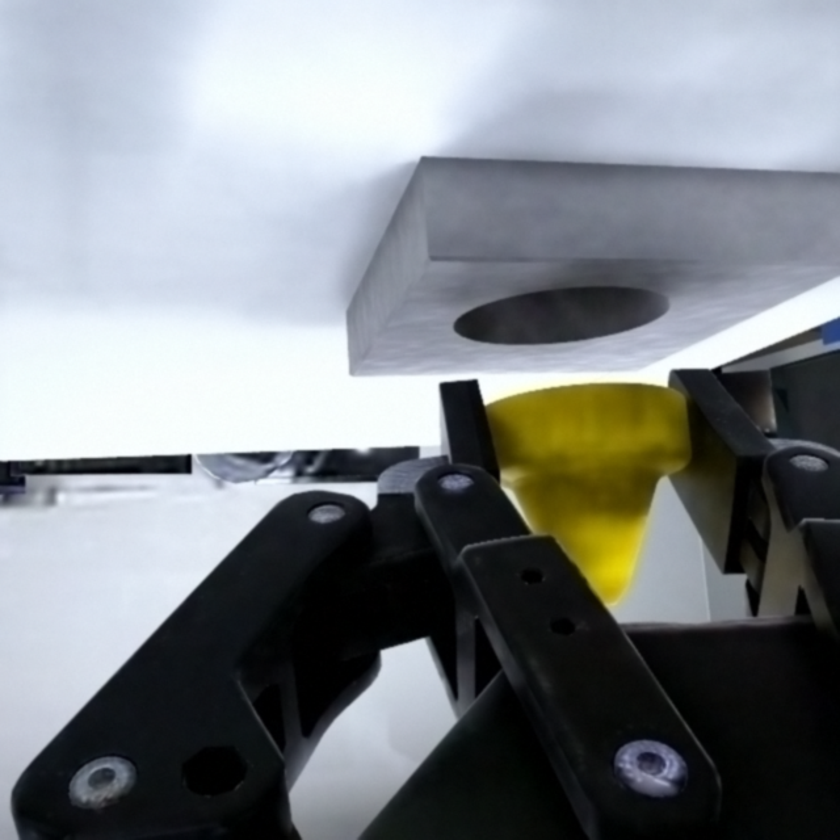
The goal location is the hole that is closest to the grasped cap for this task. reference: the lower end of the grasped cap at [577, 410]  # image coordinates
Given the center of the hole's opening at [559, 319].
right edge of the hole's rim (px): [670, 307]
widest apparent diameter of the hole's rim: 218 px
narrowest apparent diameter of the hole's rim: 54 px
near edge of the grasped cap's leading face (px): [575, 383]
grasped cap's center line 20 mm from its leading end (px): [587, 518]
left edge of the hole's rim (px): [454, 330]
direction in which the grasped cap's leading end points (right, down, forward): [-0.05, -0.97, 0.23]
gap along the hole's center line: 17 mm
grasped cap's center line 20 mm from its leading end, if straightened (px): [587, 519]
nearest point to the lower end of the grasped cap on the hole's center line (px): [568, 410]
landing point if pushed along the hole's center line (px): [569, 318]
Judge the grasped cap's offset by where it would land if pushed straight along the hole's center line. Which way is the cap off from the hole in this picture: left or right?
right
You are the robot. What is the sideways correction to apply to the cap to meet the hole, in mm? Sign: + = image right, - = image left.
-2 mm
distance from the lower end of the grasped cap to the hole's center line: 2 mm
